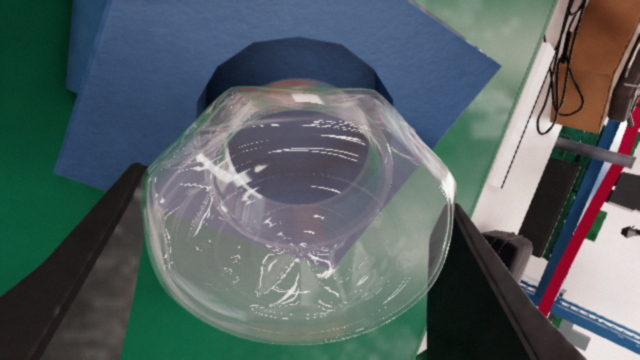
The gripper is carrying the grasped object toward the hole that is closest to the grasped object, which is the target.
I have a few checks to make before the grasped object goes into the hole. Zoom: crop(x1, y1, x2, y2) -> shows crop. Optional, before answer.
crop(80, 0, 430, 350)
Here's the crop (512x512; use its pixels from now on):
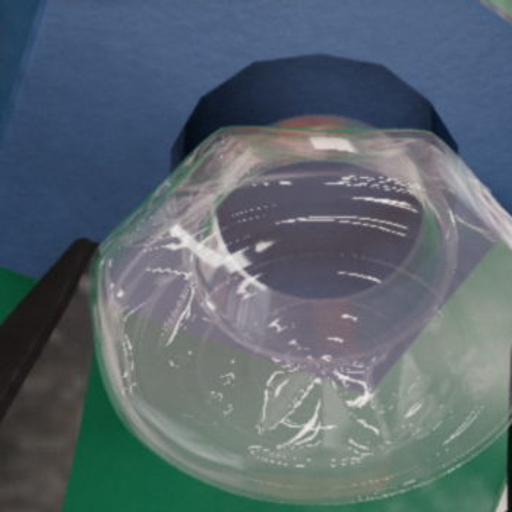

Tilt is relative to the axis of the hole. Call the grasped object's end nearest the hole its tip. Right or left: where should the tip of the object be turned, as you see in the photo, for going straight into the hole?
left

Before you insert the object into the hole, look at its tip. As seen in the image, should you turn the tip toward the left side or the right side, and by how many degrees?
The left side, 3 degrees

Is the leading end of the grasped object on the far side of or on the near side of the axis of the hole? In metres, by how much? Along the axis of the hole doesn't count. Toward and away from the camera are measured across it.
0.0000 m

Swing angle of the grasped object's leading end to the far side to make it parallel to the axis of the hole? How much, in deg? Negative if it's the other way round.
-1
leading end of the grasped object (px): [320, 218]
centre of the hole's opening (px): [317, 200]
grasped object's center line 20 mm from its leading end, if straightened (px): [328, 279]
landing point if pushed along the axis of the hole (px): [318, 199]
